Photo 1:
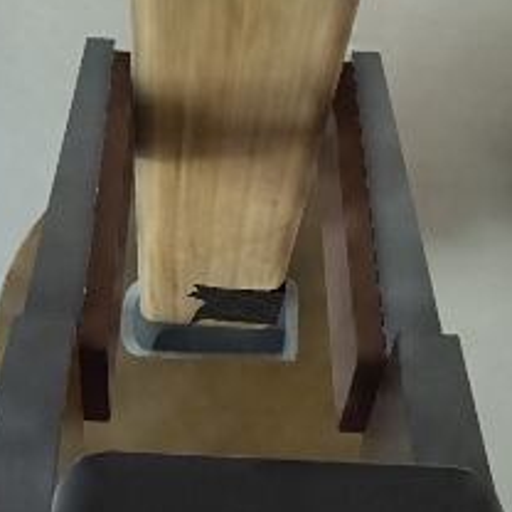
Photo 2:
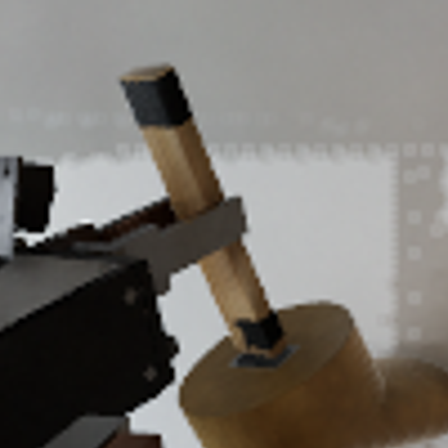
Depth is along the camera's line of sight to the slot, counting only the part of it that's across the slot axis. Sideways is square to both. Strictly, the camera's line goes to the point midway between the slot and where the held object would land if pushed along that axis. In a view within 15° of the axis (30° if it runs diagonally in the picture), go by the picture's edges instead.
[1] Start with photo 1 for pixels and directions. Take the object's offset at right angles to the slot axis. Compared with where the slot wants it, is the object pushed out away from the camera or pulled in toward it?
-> Pushed out

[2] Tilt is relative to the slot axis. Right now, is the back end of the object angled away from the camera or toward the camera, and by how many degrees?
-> Toward the camera, 4 degrees

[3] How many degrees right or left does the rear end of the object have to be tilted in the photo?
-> 7° left.

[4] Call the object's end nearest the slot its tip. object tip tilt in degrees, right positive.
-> -7

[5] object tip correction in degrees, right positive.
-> 7
